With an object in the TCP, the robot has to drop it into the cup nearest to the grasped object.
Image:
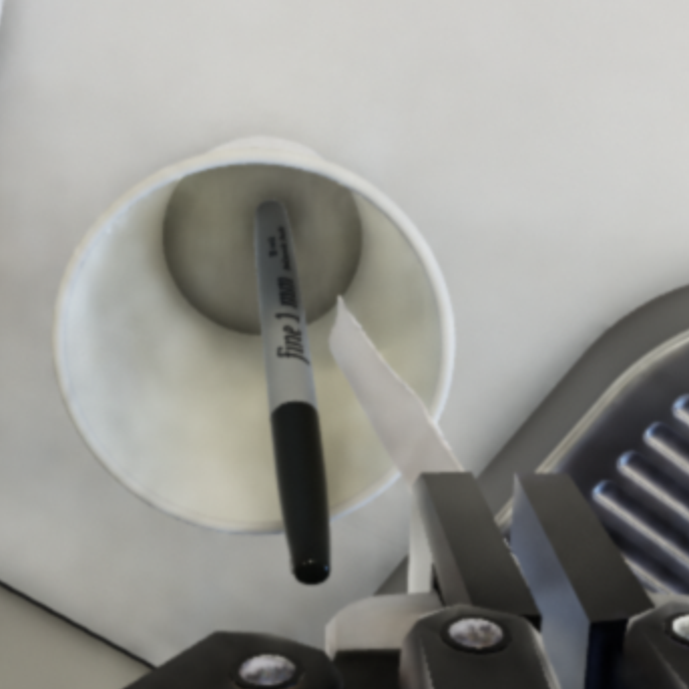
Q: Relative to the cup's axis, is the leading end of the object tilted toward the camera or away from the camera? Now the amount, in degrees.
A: Away, 6°

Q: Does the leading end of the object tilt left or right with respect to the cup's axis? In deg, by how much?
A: Left, 4°

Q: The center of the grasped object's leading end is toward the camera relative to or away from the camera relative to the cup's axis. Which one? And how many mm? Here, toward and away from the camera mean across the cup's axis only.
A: Toward, 5.4 mm

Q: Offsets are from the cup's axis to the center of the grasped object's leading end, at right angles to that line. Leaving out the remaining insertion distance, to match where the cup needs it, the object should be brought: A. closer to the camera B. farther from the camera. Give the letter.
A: B
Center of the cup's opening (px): (251, 352)
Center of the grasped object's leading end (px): (339, 329)
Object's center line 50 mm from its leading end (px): (366, 376)
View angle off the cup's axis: 17°
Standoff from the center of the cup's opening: 0.9 mm
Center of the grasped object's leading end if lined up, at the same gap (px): (251, 354)
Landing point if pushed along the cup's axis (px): (339, 328)
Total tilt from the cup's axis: 7°
